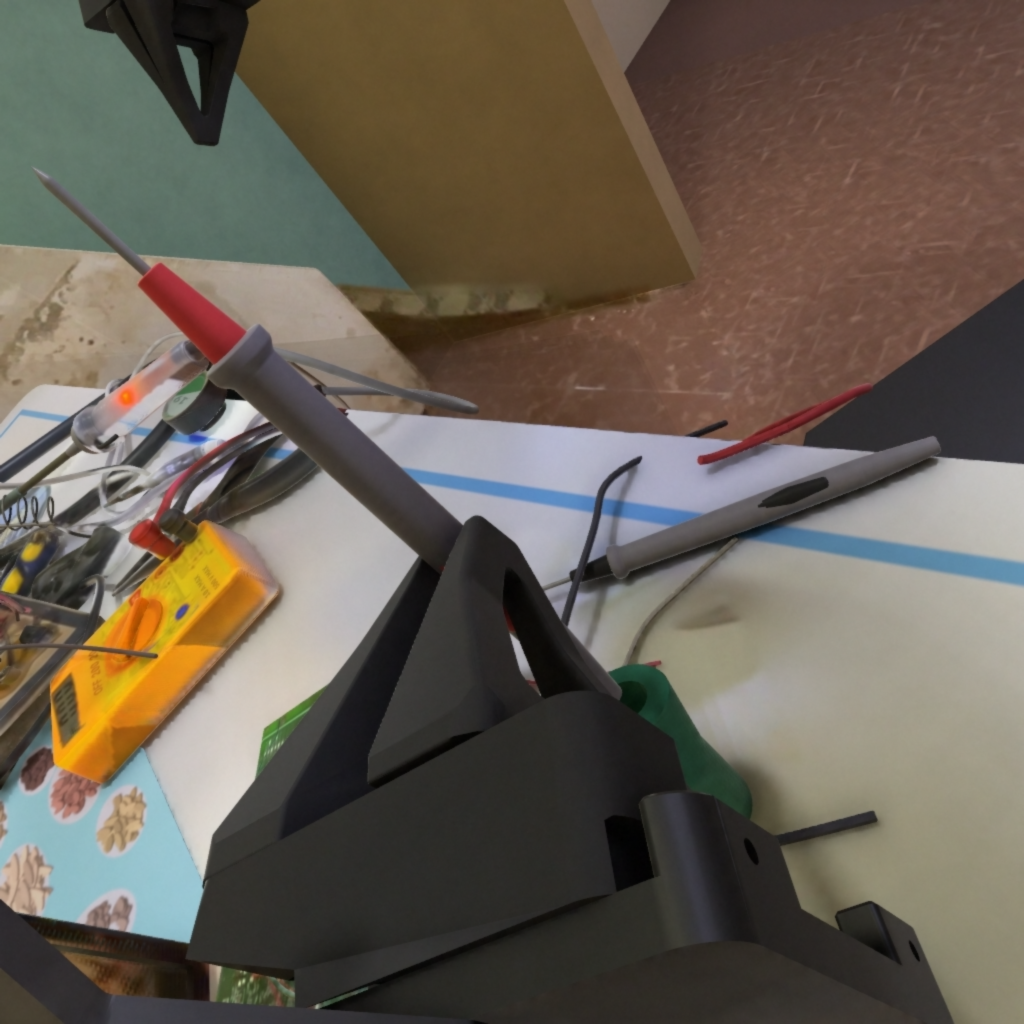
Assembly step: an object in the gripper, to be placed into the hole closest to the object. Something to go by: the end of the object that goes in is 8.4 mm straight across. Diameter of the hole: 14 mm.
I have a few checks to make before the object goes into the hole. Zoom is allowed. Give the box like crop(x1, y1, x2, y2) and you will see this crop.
crop(550, 670, 690, 810)
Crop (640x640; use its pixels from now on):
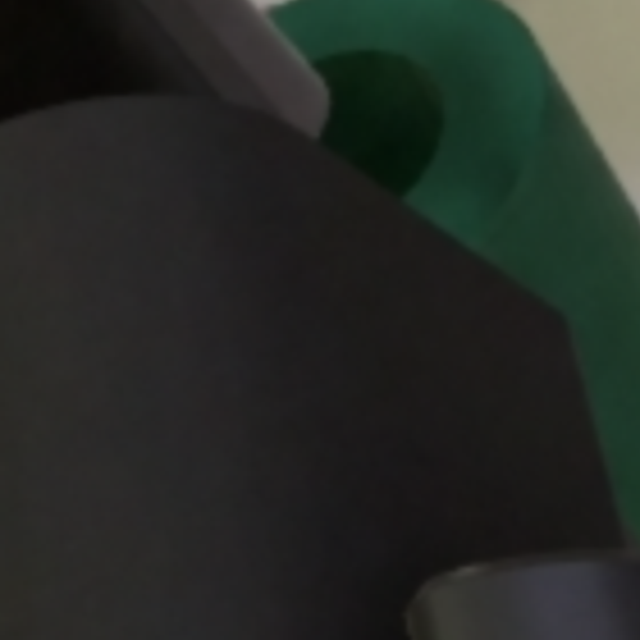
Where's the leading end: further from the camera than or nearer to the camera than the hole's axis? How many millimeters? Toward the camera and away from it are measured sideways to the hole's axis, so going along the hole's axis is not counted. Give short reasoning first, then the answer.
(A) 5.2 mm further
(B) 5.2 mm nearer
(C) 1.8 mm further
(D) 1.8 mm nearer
Leading end at [287, 123], hole at [329, 145]
Gap along the axis ≈ 7.4 mm
Pushed straight in, it lands at [344, 211]
Its miss has a component of 63.6 px nearer to the camera
Scale that way ≈ 12.28 px/mm
Offset = 63.6 / 12.28 = 5.2 mm
Answer: B
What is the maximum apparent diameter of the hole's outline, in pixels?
246
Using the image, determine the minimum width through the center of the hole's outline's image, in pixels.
168
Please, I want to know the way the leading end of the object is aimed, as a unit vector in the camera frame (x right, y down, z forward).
[0.63, 0.63, 0.45]
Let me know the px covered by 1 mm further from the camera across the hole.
12.0
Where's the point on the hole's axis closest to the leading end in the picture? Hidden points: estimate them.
[274, 58]
